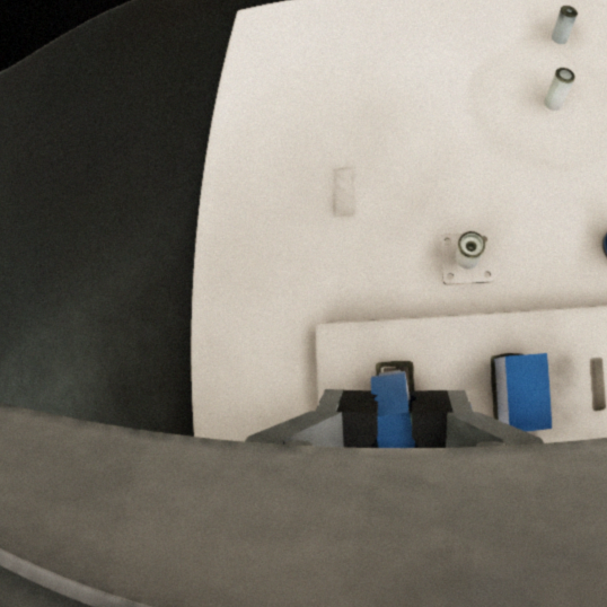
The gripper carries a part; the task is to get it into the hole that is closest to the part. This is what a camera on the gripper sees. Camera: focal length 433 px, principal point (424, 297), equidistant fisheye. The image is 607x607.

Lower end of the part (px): (394, 400)
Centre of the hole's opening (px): (396, 399)
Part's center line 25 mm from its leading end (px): (394, 431)
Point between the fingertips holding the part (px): (395, 413)
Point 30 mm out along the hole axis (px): (387, 406)
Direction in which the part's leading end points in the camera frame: [-0.06, -0.07, 1.00]
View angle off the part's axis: 17°
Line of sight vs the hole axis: 5°
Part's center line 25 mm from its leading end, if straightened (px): (387, 406)
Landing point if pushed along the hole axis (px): (395, 400)
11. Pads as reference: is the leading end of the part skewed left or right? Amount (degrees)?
0°
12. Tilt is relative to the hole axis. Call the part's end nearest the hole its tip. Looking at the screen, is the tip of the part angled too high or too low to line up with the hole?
Too high
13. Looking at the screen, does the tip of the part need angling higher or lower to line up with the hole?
Lower
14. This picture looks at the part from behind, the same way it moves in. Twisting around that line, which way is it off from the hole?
Counterclockwise.
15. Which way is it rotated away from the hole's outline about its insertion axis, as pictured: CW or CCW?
CCW
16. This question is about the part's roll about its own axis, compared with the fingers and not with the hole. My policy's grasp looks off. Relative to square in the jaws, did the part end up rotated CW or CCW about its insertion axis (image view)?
CCW
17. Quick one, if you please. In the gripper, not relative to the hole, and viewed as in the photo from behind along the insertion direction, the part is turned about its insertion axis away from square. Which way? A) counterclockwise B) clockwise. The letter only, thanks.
A
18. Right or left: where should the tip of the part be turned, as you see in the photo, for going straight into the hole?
right
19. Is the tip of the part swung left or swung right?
It's swung left.
